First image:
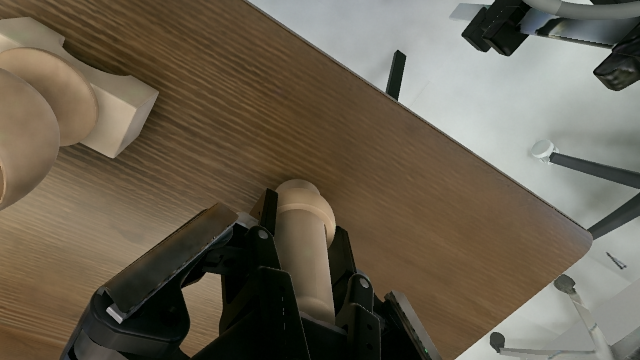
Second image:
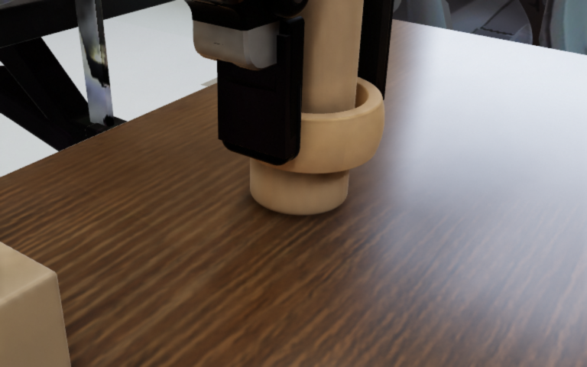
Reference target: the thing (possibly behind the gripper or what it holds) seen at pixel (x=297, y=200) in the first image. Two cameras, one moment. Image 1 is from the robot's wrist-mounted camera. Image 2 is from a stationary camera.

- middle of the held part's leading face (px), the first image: (297, 217)
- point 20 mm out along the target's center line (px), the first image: (297, 219)
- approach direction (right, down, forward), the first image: [-0.06, -0.49, 0.87]
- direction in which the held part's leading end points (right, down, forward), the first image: [-0.05, -0.49, 0.87]
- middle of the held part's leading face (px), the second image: (307, 142)
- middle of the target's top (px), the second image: (298, 189)
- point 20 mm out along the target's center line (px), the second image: (301, 127)
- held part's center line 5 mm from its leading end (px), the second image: (308, 126)
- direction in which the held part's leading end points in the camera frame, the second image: [-0.04, 0.88, 0.48]
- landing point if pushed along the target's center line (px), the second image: (305, 189)
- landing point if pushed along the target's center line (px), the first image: (297, 202)
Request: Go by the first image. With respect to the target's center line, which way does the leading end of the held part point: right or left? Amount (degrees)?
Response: 0 degrees
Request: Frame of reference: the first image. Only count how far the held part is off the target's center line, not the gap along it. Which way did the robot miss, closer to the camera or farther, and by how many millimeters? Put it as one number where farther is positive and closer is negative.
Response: +2 mm
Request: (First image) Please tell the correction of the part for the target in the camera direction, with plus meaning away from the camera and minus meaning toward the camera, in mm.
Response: -2 mm
